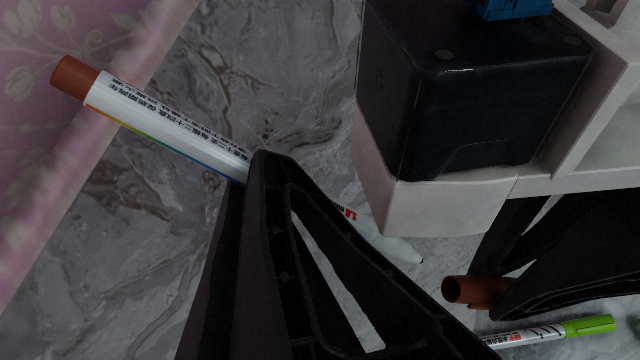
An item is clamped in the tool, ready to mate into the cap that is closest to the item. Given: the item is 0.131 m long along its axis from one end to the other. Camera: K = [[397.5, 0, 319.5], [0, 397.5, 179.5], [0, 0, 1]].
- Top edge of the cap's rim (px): x=450, y=276
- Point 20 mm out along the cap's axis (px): x=412, y=287
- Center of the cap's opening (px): x=450, y=288
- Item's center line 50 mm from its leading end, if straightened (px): x=307, y=253
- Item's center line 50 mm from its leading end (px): x=324, y=210
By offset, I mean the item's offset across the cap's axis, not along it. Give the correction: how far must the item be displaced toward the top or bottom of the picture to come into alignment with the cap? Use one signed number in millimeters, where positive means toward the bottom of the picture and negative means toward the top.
+9.9 mm
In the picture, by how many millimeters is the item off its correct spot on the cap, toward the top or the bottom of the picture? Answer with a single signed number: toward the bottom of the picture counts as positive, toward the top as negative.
-9.9 mm
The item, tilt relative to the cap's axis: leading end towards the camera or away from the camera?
Away
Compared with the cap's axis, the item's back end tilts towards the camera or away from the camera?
Towards
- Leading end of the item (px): x=422, y=261
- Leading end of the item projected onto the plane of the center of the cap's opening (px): x=452, y=263
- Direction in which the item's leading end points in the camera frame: [0.77, 0.44, 0.47]
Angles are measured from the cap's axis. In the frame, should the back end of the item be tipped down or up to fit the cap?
down
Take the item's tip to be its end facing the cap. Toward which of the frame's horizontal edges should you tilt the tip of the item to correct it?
Toward the top edge
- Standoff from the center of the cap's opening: 16.3 mm
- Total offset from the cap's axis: 10.1 mm
